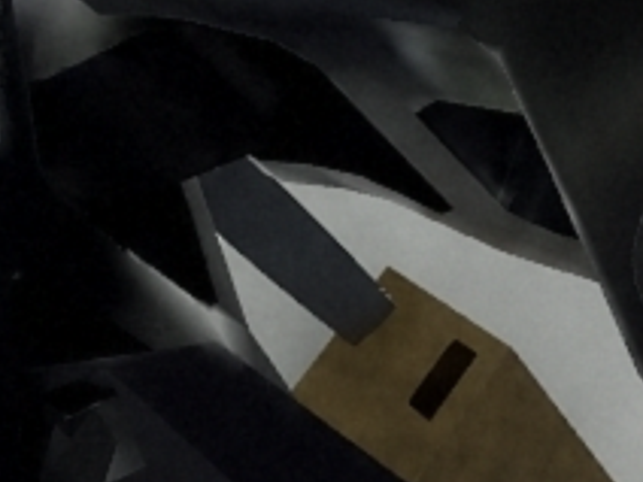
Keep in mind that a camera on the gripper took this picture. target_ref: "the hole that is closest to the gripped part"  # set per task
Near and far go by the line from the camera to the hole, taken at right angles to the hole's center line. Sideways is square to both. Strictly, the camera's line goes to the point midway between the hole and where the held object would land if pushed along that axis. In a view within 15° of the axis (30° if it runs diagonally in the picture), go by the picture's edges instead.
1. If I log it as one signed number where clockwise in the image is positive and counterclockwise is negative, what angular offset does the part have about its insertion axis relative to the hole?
14.8°

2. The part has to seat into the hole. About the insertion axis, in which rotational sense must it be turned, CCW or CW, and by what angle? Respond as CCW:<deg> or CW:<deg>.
CCW:14.8

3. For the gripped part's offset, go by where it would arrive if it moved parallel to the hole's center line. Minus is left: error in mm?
-3 mm

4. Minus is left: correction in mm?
3 mm

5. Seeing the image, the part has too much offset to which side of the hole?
The left

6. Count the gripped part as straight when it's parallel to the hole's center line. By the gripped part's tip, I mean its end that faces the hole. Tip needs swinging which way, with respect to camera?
Away from the camera.

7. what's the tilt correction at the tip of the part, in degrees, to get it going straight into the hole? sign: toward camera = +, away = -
-2.3°

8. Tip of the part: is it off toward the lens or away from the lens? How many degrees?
Toward the lens, 2.3°

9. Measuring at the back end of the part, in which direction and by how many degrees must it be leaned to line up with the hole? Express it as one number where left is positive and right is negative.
-5.1°

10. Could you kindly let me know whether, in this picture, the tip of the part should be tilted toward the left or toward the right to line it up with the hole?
The tip should be tilted toward the left.

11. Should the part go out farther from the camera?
No
